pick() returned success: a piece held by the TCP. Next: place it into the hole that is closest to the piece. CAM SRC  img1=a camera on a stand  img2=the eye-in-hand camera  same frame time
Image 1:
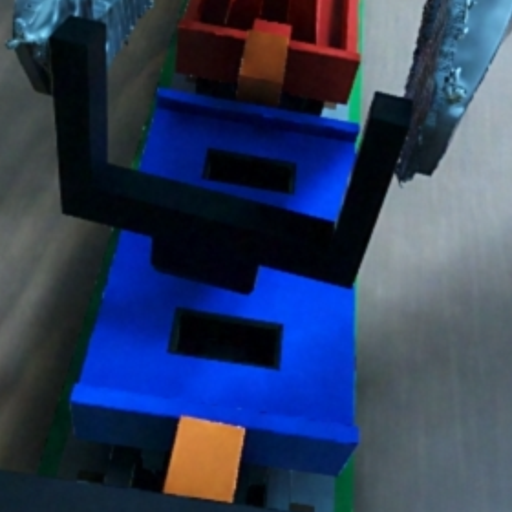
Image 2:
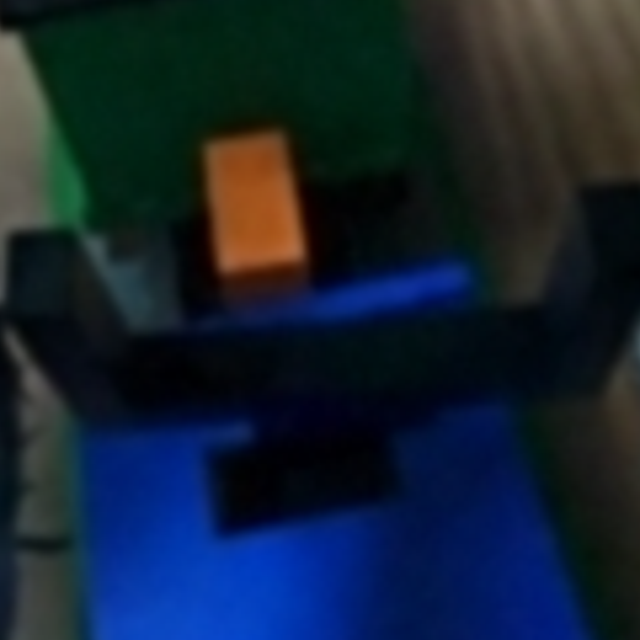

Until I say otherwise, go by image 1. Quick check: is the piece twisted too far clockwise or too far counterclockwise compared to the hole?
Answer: clockwise
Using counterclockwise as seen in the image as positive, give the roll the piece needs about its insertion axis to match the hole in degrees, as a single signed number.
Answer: 8.2
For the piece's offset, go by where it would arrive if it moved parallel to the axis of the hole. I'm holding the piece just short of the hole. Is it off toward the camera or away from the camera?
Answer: It's off away from the camera.
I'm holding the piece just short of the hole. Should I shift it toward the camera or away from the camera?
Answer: I should shift it toward the camera.
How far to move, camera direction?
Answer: 1 mm toward the camera.
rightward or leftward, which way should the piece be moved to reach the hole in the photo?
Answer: rightward
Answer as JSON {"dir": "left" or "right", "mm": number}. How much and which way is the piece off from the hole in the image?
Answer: {"dir": "left", "mm": 6}
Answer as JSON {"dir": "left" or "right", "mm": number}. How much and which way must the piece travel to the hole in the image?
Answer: {"dir": "right", "mm": 6}
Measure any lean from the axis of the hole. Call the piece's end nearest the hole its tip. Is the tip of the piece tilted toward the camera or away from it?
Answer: toward
